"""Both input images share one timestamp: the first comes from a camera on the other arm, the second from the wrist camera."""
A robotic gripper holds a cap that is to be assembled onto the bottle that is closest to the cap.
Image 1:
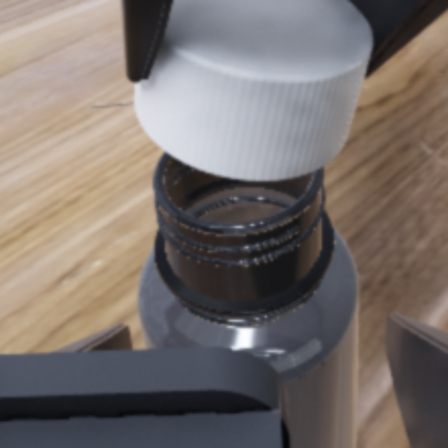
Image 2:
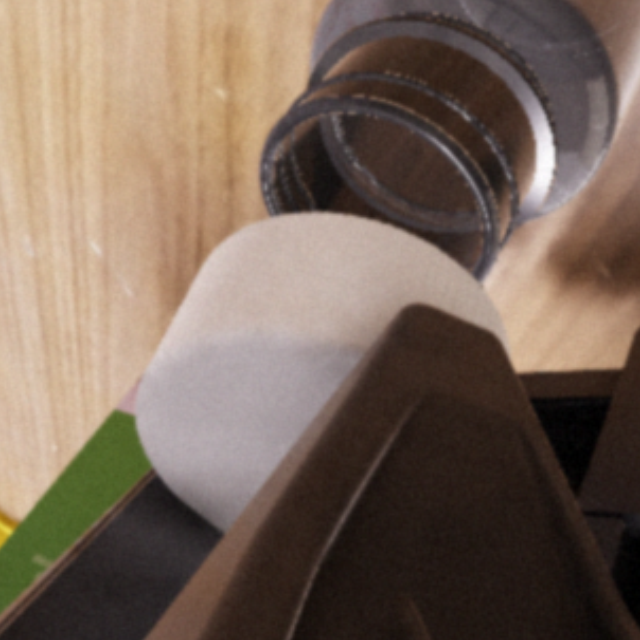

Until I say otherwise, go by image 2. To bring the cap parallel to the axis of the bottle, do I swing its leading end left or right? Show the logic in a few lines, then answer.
Leading end at (344, 341)
10 mm back along its center line: (323, 405)
If it were straight, that would be at (304, 403)
The difference has a component of 16.4 px right
At about 9.36 px/mm, that's 16.4 / 9.36 = 1.8 mm
Its tail end leans asin(1.8 / 10) = 10° that way, so its leading end points left
Final answer: right
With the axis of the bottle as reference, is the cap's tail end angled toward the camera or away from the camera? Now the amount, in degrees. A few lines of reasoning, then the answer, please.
If it were straight, the cap would be seen about 53° from end-on
It's seen about 46° from end-on
Its tail end leans 53 - 46 = 7° toward the camera, so its leading end points away from the camera
Final answer: toward, 7 degrees
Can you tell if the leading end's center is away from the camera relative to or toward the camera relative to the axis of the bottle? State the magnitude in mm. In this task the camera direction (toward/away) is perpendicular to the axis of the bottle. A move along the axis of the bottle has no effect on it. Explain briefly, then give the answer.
Image 2: leading end at (344, 341), bottle at (369, 213)
Image 1: leading end at (243, 104), bottle at (237, 165)
Let g be the gap along the axis, d the offset away from image 2's camera, and s the offset to the right in image 2
s ≈ 6.1 mm
In image 2 it looks 13.7 mm out along the axis: 0.71 g + 0.7 d - 0.03 s = 13.7
In image 1 it looks 10.1 mm out along the axis: 0.78 g - 0.33 d - 0.52 s = 10.1
Solving: g = 17.8 mm, d = 1.8 mm
Final answer: away, 1.8 mm
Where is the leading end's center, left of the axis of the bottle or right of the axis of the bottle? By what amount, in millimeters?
right, 6.1 mm
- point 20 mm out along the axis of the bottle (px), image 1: (230, 76)
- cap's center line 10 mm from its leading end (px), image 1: (251, 55)
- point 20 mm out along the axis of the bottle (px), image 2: (296, 316)
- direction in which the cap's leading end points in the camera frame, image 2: [0.30, -0.60, 0.74]
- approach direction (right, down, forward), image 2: [0.50, -0.59, 0.63]
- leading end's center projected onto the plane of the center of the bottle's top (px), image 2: (404, 248)
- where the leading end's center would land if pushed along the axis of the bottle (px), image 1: (249, 185)
